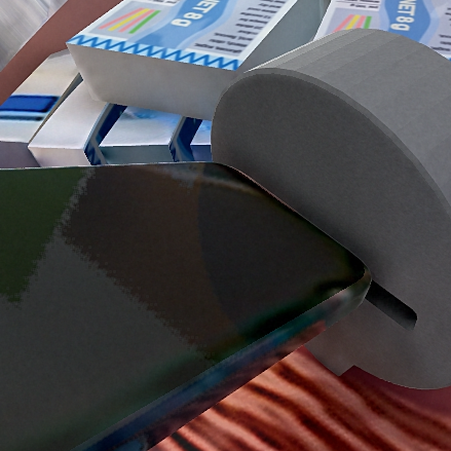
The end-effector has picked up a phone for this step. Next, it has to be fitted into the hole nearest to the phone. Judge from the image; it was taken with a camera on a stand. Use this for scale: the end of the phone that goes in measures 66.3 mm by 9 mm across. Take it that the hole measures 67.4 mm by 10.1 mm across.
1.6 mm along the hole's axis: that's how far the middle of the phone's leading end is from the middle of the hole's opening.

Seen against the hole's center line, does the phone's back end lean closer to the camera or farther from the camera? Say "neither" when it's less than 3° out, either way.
Closer

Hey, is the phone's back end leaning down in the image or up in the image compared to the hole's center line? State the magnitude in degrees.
Up, 13°

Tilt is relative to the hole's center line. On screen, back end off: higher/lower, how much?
Higher, 13°

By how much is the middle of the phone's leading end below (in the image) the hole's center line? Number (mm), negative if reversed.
-12

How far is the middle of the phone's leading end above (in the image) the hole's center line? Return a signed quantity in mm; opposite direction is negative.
12
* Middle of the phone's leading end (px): [295, 223]
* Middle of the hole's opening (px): [323, 255]
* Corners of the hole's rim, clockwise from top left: [246, 187], [419, 314], [411, 333], [250, 211]
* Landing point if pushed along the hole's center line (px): [299, 220]
